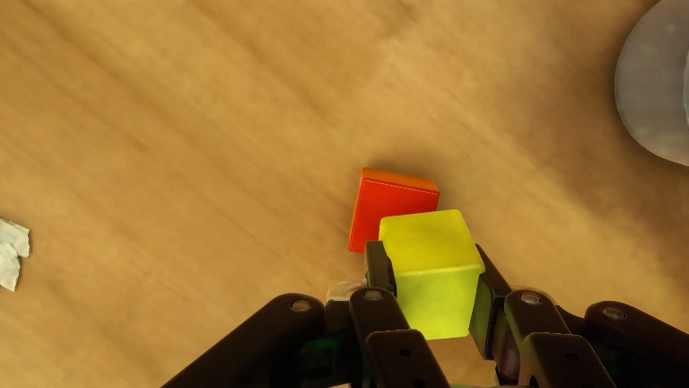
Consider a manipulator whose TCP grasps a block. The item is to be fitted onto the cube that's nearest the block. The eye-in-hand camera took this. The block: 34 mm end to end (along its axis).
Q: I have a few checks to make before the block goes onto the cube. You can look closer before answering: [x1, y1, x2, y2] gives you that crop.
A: [290, 120, 540, 370]
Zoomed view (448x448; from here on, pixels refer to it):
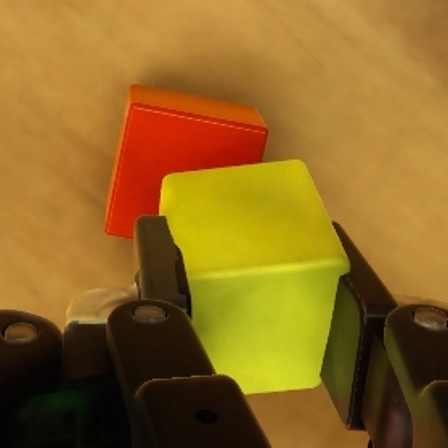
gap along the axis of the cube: 22.7 mm
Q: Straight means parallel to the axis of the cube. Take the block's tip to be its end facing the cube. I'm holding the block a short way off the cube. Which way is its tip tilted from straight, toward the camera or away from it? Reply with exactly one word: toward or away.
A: toward
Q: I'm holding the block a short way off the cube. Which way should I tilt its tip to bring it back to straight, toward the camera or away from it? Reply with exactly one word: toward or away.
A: away
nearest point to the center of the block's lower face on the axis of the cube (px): (192, 212)
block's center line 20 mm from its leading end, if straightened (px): (237, 257)
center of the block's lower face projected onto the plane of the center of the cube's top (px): (215, 193)
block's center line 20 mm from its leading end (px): (240, 284)
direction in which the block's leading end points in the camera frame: [-0.01, -0.47, 0.88]
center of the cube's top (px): (185, 183)
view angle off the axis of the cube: 16°
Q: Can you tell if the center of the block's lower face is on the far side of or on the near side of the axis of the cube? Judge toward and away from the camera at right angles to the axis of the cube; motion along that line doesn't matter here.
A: far side
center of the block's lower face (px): (225, 223)
